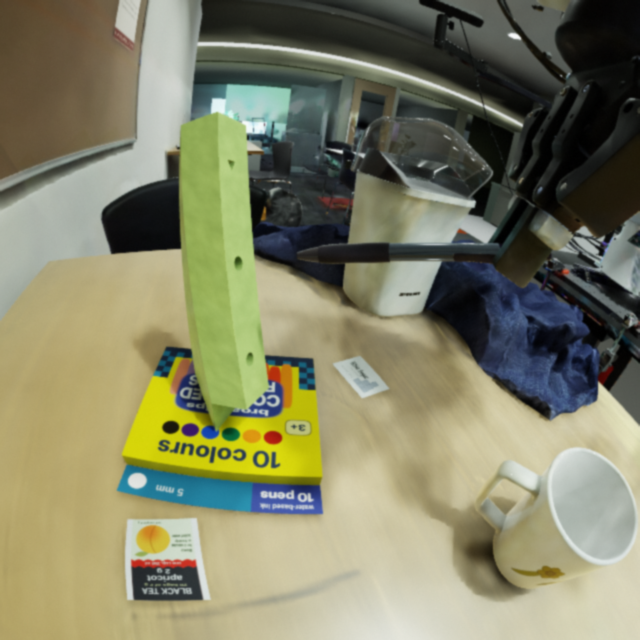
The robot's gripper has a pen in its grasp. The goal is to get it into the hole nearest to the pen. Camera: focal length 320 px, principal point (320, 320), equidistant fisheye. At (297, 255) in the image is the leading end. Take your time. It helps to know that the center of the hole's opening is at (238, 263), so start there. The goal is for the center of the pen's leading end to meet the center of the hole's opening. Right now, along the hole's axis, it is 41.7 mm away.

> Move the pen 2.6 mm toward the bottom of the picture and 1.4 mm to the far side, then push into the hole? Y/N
Yes. It's already straight, so go ahead.
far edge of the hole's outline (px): (242, 263)
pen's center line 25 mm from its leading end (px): (339, 253)
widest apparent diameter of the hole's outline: 15 px
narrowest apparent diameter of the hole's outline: 8 px
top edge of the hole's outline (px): (238, 256)
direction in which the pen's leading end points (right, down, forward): [-0.95, -0.02, 0.32]
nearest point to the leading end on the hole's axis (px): (298, 260)
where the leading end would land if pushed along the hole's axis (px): (237, 259)
